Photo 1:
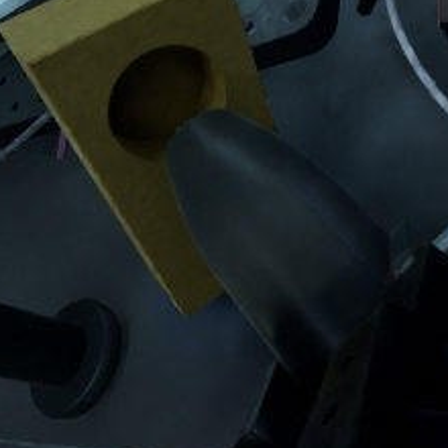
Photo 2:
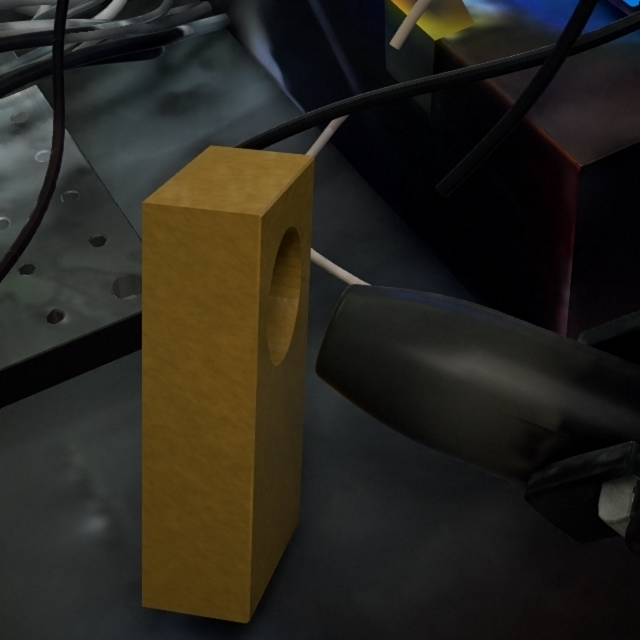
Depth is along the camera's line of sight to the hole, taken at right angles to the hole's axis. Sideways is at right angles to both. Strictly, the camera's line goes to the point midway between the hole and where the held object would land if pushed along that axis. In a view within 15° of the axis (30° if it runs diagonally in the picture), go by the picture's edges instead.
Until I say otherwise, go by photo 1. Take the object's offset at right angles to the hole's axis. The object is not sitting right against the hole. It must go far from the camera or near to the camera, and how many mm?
Near to the camera, by 7.7 mm.
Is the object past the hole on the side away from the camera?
Yes
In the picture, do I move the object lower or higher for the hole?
Move it higher in the picture.
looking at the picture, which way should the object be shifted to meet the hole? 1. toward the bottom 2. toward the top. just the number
2
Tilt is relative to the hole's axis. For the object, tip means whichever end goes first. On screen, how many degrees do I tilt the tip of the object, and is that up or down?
5°, down
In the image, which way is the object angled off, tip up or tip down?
Tip up
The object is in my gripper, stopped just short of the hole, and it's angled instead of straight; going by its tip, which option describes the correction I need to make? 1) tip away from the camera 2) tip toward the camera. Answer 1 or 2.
1
